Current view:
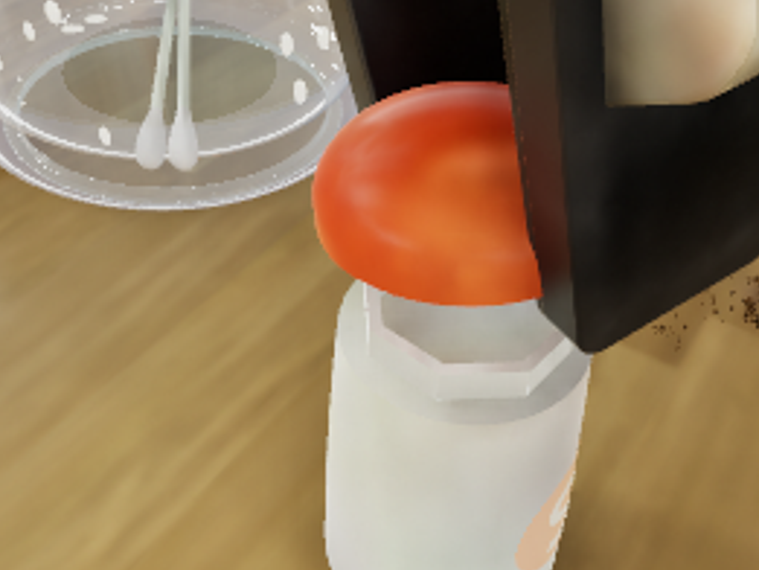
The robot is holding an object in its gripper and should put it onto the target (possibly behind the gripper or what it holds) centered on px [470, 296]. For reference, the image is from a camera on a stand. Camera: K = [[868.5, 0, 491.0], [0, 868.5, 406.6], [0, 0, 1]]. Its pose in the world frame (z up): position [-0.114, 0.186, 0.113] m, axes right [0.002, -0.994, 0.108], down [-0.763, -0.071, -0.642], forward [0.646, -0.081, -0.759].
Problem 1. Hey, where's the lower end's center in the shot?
x=470, y=214

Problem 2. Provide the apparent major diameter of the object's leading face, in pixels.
307 px

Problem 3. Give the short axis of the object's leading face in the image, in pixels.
169 px

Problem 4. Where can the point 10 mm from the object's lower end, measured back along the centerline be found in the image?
x=470, y=116

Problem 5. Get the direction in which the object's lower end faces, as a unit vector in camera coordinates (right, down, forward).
[-0.01, 0.71, 0.71]

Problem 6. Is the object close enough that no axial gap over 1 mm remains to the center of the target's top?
No

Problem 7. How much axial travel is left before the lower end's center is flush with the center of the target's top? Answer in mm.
12 mm

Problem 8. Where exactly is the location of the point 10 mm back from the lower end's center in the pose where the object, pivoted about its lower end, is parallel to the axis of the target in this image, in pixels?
x=480, y=121

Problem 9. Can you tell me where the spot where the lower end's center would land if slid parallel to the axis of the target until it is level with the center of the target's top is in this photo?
x=460, y=305

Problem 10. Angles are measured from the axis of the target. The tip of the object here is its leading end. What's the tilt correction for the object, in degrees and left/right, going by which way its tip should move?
6° left

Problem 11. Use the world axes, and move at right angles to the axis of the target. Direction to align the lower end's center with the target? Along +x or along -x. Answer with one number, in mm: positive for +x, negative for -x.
1

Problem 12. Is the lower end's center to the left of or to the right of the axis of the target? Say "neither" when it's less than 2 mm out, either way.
neither

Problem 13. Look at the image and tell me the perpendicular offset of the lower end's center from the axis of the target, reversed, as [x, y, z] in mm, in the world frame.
[1.4, -1.1, 0.0]

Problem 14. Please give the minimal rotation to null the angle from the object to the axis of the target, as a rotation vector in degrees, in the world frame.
[5, -5, 0]

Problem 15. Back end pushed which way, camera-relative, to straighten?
Toward the camera.

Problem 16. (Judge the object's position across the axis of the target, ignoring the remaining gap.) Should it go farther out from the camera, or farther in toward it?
Farther out from the camera, 2 mm.

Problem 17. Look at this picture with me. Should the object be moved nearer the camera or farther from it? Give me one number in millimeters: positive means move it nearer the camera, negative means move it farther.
-2 mm

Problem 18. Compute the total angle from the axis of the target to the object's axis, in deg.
7 degrees
